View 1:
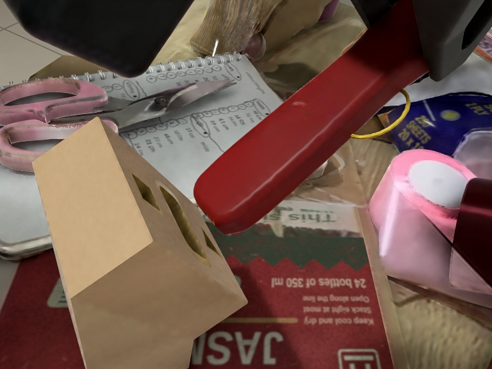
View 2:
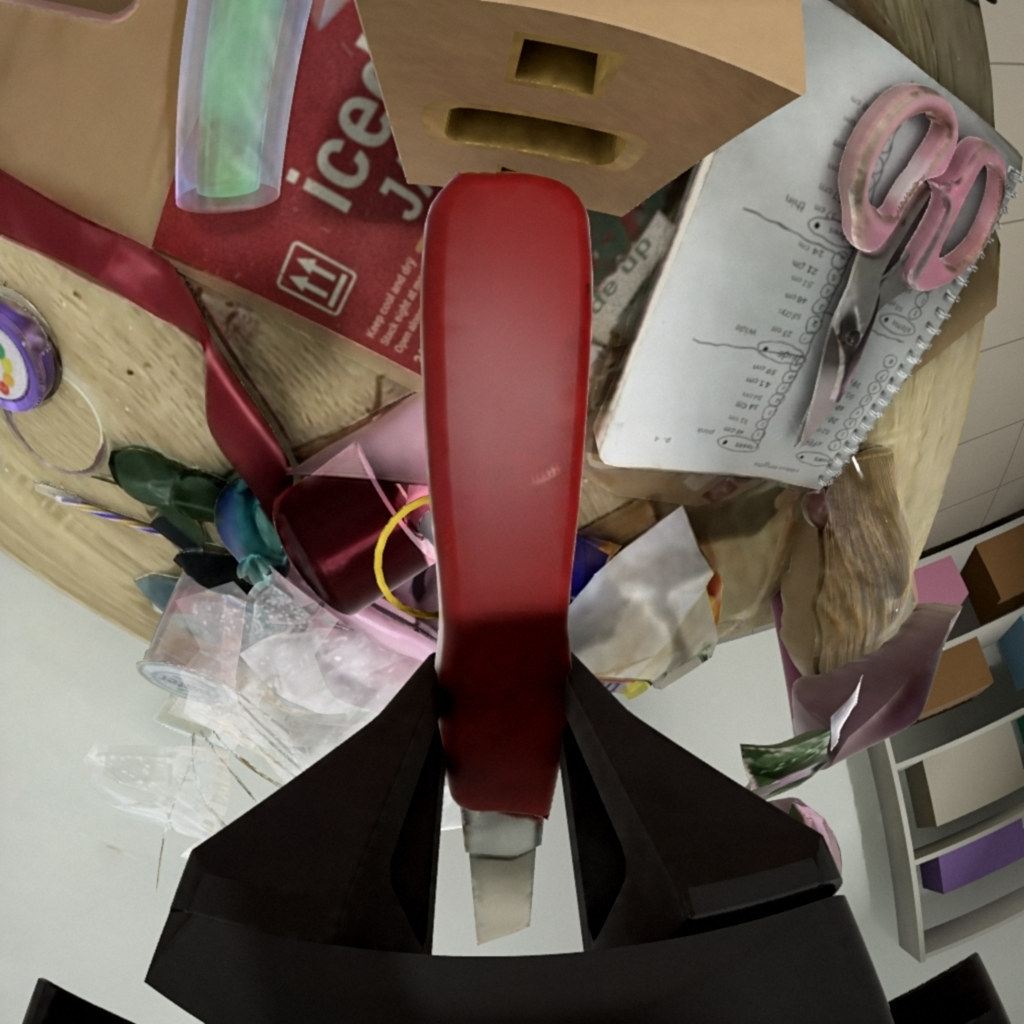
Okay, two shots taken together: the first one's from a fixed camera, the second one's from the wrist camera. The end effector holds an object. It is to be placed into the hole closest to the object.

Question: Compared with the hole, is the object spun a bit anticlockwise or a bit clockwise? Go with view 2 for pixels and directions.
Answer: clockwise
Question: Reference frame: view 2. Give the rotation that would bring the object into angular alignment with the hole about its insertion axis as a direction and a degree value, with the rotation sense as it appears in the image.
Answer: anticlockwise 6.8 deg
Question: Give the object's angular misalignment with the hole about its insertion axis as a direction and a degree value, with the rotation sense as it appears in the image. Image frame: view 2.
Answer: clockwise 6.8 deg
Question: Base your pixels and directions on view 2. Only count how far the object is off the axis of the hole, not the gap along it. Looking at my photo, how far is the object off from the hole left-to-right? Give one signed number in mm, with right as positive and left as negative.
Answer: -3 mm
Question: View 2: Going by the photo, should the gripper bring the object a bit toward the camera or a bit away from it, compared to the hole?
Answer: A bit toward the camera, 1 mm.
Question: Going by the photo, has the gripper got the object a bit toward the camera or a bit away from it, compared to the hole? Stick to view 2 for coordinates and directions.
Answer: A bit away from the camera, 1 mm.
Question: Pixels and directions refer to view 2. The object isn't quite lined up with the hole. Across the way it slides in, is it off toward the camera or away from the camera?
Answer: away
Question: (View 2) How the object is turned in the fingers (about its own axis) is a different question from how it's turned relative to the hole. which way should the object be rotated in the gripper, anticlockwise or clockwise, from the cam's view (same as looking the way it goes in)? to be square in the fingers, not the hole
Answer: anticlockwise
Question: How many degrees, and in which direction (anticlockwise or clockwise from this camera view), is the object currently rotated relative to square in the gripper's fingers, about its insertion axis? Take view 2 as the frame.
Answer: 11.0°, clockwise
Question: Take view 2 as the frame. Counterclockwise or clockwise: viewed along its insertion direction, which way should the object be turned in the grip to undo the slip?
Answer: It should be turned counterclockwise in the grip.
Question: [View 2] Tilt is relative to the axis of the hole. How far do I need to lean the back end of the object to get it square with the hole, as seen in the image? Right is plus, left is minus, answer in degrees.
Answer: -7.3°
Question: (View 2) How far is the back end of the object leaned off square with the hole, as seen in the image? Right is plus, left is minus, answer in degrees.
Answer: 7.3°
